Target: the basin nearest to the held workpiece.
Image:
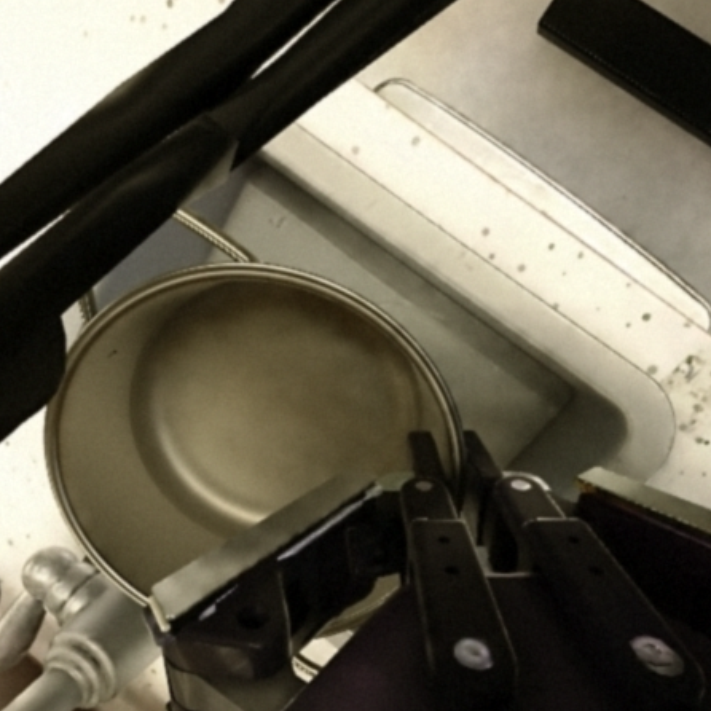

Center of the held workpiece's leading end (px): [281, 413]
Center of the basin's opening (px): [295, 405]
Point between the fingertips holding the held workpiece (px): [440, 454]
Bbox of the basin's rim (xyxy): [52, 84, 650, 668]
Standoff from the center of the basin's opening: 14 mm
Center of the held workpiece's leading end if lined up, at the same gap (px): [283, 413]
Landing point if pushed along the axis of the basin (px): [293, 405]
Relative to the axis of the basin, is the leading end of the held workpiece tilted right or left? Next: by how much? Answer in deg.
Left, 14°
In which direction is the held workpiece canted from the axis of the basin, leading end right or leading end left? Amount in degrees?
Left, 14°
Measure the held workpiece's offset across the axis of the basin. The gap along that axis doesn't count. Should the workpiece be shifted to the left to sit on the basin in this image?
No
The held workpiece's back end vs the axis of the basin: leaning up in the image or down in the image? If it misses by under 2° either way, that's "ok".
Down
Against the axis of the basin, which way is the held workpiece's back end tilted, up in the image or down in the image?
Down
